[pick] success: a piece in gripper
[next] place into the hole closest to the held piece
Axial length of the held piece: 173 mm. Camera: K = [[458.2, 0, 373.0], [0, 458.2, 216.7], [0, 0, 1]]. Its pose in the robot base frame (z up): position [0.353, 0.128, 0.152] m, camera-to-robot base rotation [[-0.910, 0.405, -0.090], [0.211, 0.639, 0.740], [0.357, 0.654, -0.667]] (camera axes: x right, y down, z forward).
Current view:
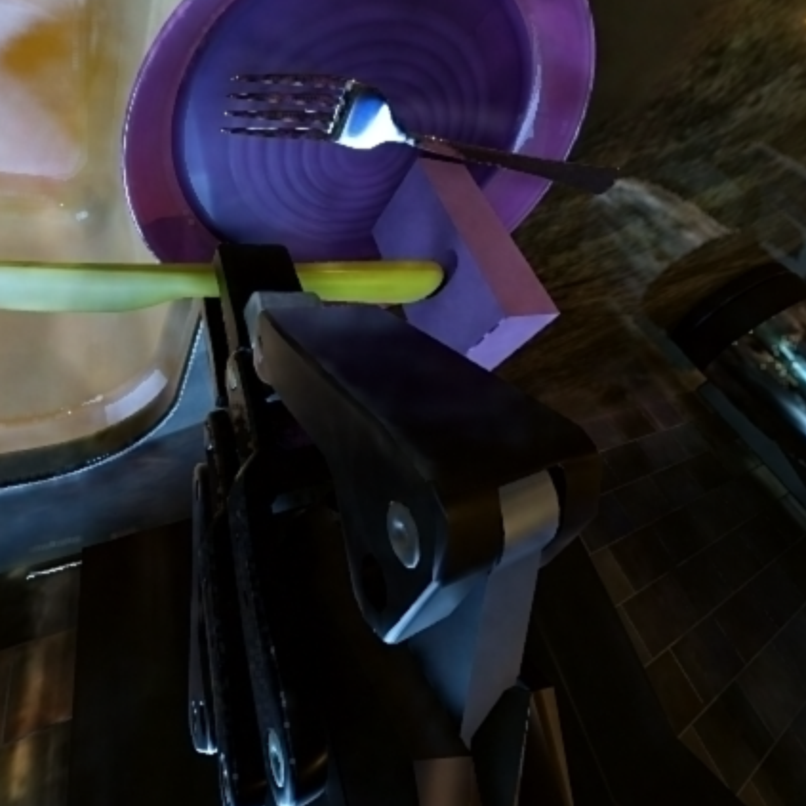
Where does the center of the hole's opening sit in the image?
[437, 273]

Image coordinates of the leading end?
[437, 282]

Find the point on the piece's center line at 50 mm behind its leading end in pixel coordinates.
[321, 280]

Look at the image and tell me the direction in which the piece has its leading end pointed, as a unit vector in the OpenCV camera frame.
[0.86, 0.08, 0.50]

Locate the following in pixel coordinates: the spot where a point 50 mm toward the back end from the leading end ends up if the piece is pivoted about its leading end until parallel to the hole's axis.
[322, 283]

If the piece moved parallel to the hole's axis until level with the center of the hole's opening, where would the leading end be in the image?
[440, 282]

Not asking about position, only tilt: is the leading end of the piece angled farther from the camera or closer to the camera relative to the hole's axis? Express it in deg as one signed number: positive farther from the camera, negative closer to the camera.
-1

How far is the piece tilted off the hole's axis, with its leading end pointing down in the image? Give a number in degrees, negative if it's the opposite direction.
1

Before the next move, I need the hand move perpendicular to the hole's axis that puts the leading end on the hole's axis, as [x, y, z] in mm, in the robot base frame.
[-0.7, -0.9, -3.6]

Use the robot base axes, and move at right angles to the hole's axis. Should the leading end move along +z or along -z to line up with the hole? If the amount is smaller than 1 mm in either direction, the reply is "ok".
-z

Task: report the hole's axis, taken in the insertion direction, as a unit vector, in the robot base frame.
[-0.80, 0.61, 0.00]
